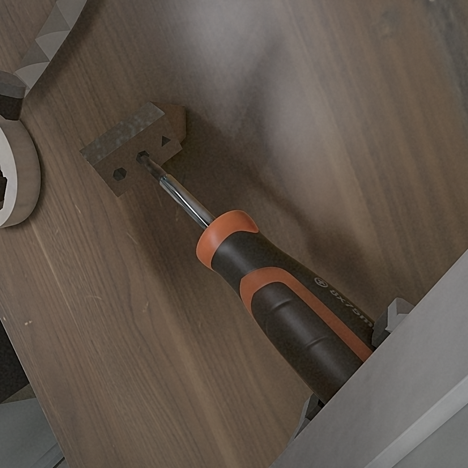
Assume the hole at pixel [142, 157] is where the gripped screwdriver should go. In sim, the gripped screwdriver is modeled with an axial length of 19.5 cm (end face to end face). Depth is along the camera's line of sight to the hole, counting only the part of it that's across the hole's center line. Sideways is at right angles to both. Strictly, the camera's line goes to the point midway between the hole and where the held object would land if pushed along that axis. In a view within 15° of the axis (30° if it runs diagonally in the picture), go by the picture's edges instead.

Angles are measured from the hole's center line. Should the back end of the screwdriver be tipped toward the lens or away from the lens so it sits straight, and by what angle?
Toward the lens, 6.5°
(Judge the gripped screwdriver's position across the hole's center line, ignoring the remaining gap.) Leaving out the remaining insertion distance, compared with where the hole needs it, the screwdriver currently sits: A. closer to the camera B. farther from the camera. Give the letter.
A
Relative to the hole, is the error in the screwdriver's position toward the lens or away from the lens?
Toward the lens
